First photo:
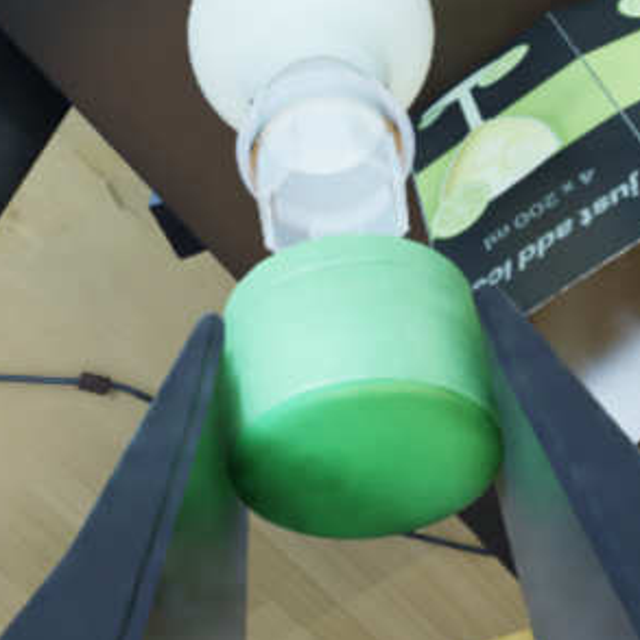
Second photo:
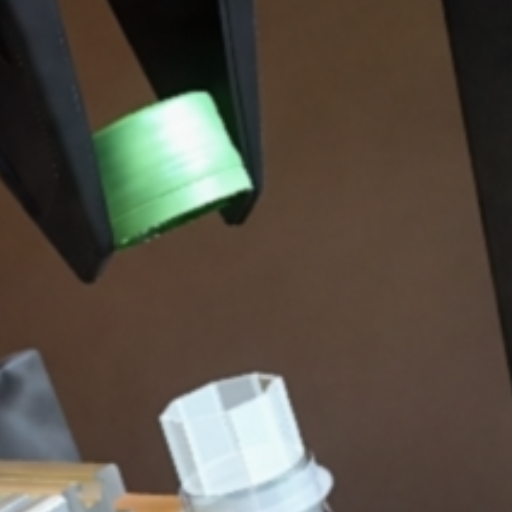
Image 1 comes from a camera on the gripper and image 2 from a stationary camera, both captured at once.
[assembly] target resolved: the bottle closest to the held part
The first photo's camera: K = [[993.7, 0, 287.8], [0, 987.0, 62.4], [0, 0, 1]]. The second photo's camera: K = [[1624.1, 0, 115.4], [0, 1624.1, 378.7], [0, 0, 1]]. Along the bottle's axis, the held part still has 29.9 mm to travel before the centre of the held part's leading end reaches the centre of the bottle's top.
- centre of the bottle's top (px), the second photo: (220, 397)

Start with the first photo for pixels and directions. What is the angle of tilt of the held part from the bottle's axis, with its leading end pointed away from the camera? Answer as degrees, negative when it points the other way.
-13.6

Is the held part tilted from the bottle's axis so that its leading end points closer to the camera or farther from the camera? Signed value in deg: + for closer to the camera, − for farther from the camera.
13.6
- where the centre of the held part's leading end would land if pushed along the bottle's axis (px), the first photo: (330, 181)

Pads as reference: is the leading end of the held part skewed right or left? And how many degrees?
0.9 degrees left
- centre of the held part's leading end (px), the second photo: (176, 222)
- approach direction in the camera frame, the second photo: [0.31, 0.92, 0.24]
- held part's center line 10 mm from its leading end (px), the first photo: (359, 405)
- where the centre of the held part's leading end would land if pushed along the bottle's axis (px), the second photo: (233, 400)
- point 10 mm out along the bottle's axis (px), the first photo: (339, 253)

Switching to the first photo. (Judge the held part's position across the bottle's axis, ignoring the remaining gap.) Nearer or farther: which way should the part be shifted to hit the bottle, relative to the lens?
Farther
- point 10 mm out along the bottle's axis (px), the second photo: (201, 340)
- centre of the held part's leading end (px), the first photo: (349, 321)
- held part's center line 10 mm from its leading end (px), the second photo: (150, 163)
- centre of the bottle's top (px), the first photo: (333, 212)
